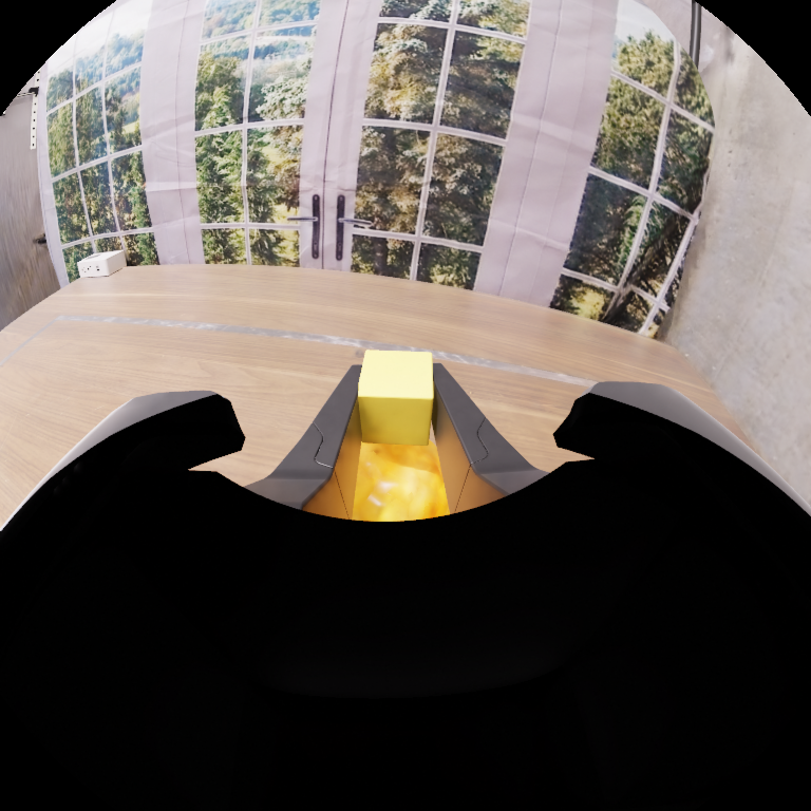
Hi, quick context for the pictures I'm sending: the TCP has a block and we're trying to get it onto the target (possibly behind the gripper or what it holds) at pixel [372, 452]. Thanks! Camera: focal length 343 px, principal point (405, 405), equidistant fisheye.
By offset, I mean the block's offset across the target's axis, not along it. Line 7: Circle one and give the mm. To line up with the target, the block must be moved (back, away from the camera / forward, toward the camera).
Forward, toward the camera, 9 mm

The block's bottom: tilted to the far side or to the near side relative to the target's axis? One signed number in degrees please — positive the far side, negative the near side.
6

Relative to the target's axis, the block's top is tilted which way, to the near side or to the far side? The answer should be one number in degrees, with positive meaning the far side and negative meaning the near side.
-6

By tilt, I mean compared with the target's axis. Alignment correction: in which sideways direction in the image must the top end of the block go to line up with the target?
Right

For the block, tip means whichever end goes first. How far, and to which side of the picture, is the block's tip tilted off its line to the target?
6° to the right

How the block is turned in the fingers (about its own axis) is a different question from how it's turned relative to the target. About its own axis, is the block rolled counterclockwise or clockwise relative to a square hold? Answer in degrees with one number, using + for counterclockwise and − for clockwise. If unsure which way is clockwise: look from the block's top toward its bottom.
-5

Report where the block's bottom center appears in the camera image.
(396, 420)

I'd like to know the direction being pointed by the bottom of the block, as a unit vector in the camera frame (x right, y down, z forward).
[-0.02, 0.70, 0.71]

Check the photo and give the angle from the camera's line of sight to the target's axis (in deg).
42 degrees

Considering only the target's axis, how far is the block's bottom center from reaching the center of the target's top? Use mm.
11 mm

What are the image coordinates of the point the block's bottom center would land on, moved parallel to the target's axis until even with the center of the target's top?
(394, 439)
